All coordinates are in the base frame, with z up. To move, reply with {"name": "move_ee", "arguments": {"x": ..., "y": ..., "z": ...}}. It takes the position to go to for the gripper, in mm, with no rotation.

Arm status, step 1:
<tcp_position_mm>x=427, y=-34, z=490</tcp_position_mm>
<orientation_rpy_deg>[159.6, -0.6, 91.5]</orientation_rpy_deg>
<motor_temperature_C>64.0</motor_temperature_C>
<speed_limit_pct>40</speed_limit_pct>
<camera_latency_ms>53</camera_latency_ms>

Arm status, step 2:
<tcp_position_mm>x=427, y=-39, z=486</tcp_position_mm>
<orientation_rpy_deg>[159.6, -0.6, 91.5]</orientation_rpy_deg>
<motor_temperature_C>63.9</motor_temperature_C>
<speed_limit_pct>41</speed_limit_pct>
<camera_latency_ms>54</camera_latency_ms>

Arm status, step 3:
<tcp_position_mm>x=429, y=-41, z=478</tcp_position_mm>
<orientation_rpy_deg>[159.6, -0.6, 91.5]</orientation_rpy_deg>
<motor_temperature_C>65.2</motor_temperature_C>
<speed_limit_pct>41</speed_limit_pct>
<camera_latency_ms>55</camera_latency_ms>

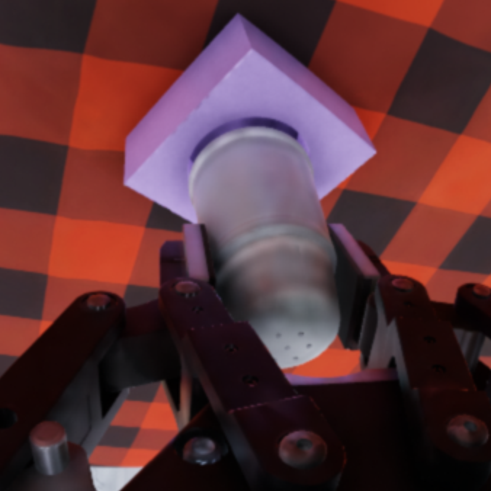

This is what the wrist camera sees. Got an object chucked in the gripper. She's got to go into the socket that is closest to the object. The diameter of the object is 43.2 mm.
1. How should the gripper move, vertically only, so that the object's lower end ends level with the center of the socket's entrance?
{"name": "move_ee", "arguments": {"x": 429, "y": -41, "z": 472}}
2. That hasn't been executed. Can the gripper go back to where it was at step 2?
{"name": "move_ee", "arguments": {"x": 427, "y": -39, "z": 486}}
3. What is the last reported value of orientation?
[159.6, -0.6, 91.5]
